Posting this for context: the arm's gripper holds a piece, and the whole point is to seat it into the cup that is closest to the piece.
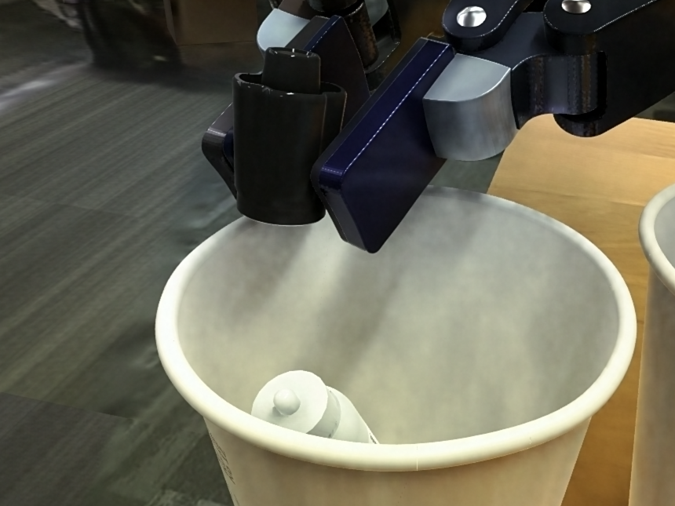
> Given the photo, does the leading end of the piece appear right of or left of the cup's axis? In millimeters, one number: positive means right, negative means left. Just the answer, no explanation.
-22.7
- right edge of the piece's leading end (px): (325, 216)
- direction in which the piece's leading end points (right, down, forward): [-0.18, 0.91, 0.36]
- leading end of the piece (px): (281, 211)
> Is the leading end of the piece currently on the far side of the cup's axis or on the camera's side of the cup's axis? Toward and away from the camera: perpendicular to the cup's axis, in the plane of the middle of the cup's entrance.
far side
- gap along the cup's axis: 13.3 mm
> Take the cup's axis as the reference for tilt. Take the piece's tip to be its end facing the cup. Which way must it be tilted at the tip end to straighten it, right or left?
right
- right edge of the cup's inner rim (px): (614, 275)
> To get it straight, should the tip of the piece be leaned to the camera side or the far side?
Lean it 9° to the far side.
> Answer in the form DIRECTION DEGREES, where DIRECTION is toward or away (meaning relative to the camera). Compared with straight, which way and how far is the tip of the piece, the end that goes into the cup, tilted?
toward 9
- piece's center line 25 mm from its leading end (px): (291, 73)
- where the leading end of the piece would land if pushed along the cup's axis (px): (287, 273)
